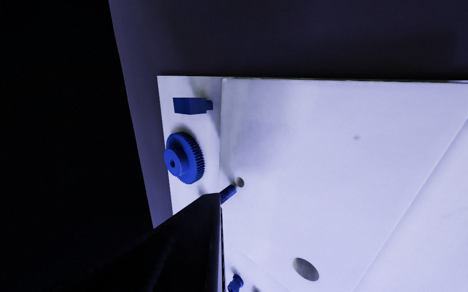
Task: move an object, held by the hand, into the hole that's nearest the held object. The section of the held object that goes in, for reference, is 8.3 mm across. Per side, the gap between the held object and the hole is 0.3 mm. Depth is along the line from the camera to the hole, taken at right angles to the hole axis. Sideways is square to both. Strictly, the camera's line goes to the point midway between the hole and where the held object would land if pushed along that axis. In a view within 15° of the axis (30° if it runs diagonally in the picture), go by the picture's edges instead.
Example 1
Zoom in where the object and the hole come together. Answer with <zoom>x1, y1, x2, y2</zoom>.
<zoom>180, 130, 280, 230</zoom>
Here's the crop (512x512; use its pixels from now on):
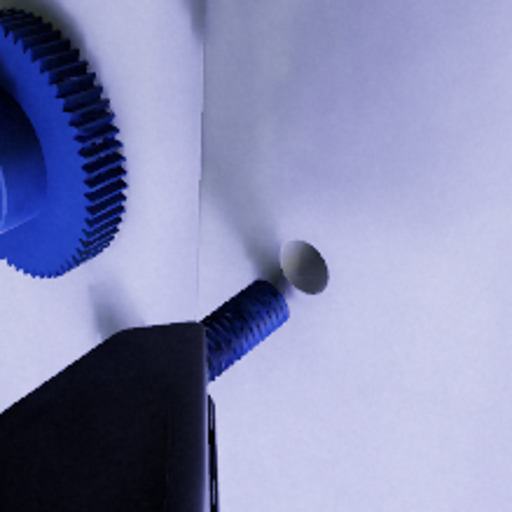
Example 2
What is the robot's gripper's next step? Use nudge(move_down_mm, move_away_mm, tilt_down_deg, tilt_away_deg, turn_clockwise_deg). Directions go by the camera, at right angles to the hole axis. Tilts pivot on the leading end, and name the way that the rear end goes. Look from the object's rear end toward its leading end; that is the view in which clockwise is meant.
nudge(-0.8, -7.6, 0, -12, 0)
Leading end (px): (270, 300)
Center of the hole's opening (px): (303, 267)
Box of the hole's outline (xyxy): [280, 240, 327, 293]
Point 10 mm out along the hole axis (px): (264, 298)
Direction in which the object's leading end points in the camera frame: [0.69, -0.37, 0.62]
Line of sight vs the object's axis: 61°
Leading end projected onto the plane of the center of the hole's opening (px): (280, 292)
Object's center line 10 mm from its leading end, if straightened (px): (230, 333)
